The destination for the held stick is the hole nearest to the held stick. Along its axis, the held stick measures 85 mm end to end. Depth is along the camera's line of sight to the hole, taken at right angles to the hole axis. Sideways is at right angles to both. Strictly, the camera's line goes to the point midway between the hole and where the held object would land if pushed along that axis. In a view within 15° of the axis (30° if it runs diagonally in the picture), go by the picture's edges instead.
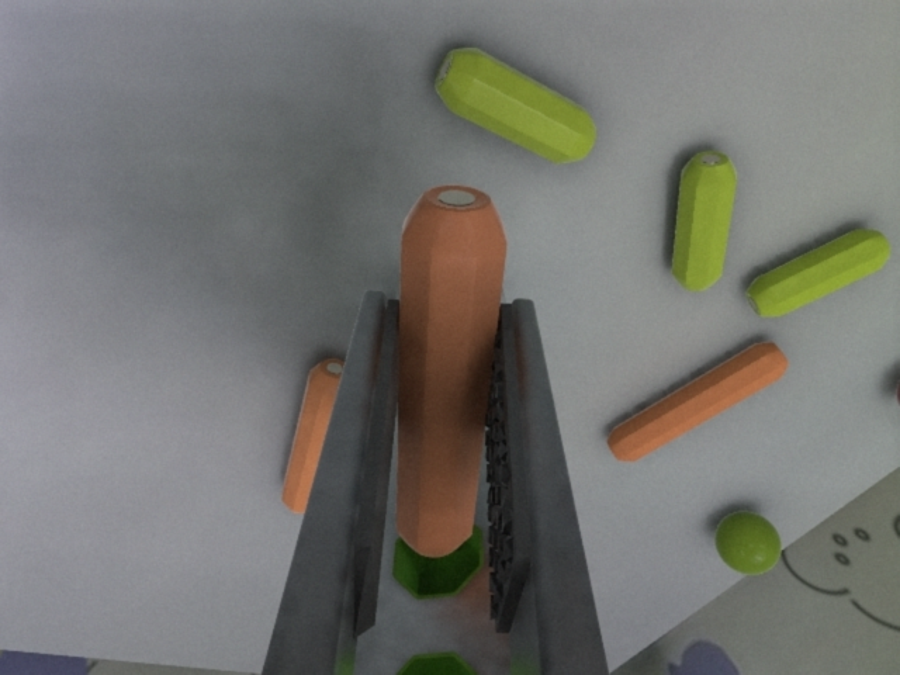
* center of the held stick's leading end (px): (433, 538)
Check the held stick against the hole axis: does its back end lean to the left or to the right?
right
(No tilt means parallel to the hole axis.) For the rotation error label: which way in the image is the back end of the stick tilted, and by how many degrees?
Right, 19.3°
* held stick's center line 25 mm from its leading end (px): (438, 462)
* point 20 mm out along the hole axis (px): (413, 506)
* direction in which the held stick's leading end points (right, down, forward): [-0.06, 0.82, 0.57]
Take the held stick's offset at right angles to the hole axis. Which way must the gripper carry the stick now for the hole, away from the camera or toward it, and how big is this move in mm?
Toward the camera, 1.4 mm.
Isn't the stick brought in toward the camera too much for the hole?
No
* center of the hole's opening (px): (437, 553)
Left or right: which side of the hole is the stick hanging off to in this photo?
right
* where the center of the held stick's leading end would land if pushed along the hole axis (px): (437, 547)
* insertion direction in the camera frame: [0.25, 0.72, 0.65]
